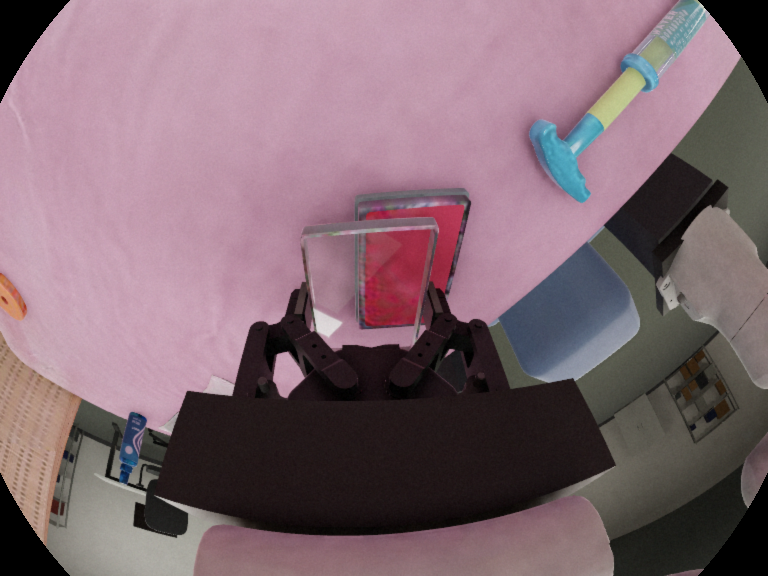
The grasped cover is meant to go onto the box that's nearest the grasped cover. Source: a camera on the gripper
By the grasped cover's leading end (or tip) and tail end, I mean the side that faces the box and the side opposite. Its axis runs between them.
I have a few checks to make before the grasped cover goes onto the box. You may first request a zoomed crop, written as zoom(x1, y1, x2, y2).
zoom(180, 100, 510, 430)
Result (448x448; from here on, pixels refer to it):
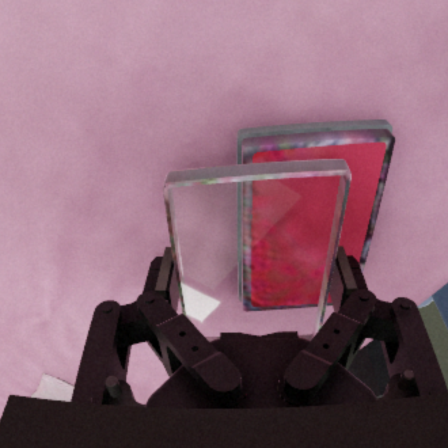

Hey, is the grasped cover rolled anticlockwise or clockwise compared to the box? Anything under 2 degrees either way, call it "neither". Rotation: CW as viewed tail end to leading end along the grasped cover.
neither

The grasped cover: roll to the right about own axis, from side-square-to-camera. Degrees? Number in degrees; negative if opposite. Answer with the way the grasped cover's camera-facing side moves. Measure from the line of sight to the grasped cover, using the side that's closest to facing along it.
+1.9

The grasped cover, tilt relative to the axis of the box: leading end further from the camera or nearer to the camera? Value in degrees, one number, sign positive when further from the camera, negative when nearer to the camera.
+0.8

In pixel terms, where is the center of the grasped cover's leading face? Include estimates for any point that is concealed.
(253, 266)

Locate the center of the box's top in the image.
(309, 237)

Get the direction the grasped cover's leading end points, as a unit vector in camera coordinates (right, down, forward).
[-0.07, -0.68, 0.73]

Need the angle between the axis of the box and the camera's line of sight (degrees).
42.3

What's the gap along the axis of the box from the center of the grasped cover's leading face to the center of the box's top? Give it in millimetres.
16 mm

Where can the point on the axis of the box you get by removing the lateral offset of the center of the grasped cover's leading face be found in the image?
(315, 256)

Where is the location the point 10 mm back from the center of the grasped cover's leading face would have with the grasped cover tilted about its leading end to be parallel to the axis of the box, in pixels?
(255, 280)

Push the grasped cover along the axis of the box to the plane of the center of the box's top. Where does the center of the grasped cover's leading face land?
(251, 246)

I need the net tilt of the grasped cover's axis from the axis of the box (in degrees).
3.4
